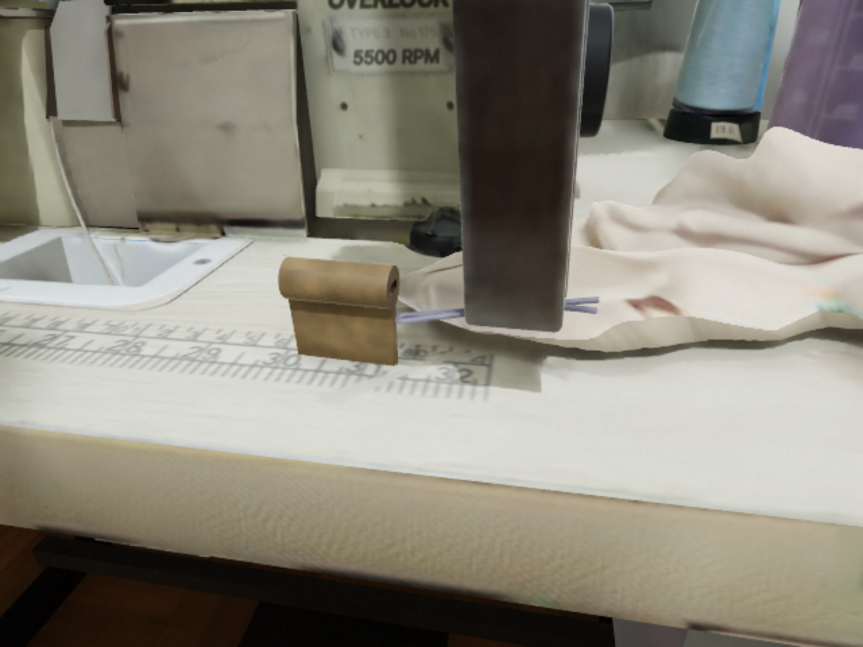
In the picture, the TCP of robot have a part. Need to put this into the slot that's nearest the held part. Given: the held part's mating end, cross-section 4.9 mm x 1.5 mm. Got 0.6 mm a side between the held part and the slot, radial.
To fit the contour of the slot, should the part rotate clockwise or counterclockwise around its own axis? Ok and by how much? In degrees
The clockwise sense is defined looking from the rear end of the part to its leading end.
Can't tell exactly from this view: somewhere between 19 deg clockwise and 15 deg counterclockwise. A closer look or another angle would help.

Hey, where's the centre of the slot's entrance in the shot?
(393, 287)

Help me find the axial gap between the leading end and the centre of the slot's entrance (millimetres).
2.1 mm

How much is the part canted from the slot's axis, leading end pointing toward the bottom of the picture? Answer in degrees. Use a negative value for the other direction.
+10

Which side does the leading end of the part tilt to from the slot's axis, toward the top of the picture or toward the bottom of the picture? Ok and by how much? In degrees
Down, 10 deg

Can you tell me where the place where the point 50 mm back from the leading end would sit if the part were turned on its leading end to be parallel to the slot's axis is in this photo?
(595, 339)

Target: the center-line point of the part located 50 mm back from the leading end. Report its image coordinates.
(596, 302)

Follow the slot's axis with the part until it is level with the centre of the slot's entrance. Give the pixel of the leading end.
(387, 318)

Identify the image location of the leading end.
(395, 319)

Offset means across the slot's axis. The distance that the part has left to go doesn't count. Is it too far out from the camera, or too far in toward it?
Too far in toward the camera, 2.7 mm.

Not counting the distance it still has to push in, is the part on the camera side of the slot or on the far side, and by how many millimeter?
On the camera side, 2.7 mm.

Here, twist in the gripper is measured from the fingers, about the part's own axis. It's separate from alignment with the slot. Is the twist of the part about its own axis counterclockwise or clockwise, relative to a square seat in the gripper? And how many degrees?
Hard to tell from this view: probably between 28 deg clockwise and 6 deg counterclockwise. I'd look again from closer, or from another side.

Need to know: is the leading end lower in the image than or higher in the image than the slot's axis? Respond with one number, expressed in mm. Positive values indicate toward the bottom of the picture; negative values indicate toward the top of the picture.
+8.3

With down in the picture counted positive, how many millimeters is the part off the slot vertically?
8.3 mm

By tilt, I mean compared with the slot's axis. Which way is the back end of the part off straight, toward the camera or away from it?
Toward the camera, by 5°.

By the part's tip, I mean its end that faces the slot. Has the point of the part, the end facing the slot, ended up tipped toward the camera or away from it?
Away from it

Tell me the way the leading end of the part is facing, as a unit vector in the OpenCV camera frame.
[-0.95, 0.08, 0.30]

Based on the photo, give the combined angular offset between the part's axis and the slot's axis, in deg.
11 deg
